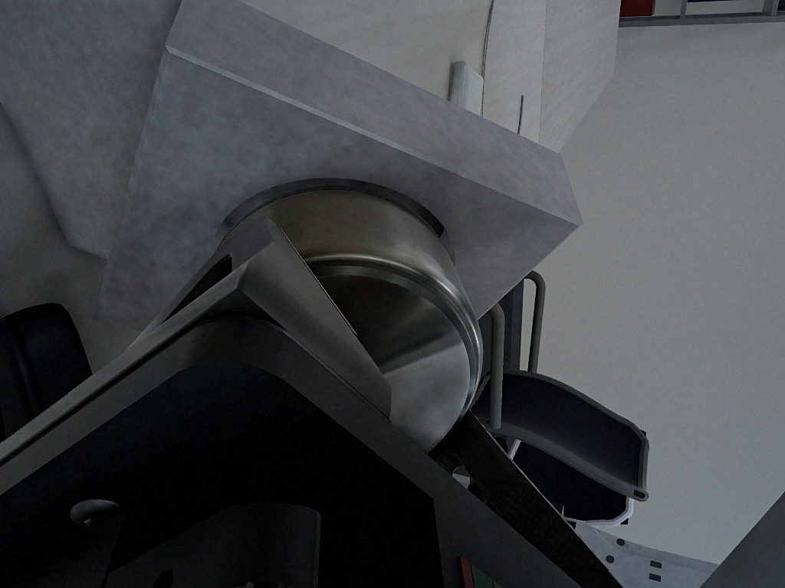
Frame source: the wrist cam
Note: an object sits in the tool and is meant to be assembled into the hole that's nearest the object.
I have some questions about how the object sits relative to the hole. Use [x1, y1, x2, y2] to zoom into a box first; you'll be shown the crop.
[140, 30, 620, 510]
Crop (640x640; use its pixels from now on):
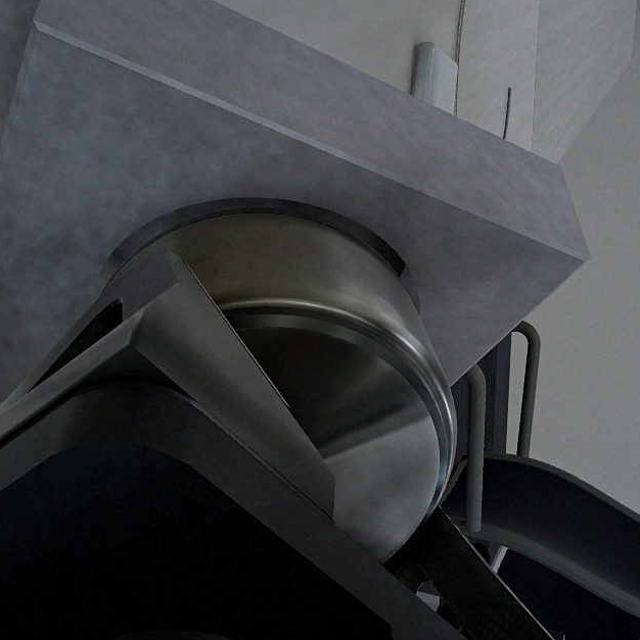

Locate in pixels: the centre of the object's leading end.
[257, 365]

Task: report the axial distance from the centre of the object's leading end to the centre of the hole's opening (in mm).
13

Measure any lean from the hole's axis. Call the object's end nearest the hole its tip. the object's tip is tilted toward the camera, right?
no

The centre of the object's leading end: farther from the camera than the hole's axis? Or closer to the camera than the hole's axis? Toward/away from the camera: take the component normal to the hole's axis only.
closer

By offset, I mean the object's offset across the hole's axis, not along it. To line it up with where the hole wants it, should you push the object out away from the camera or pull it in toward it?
Push out

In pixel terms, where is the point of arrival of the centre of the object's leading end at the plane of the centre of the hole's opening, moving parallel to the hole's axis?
[259, 317]

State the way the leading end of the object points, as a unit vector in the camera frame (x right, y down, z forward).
[-0.12, -0.51, 0.85]

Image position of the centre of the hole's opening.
[259, 321]

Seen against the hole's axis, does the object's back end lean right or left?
right

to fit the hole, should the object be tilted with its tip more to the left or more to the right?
right

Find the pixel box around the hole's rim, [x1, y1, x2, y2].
[94, 197, 419, 410]
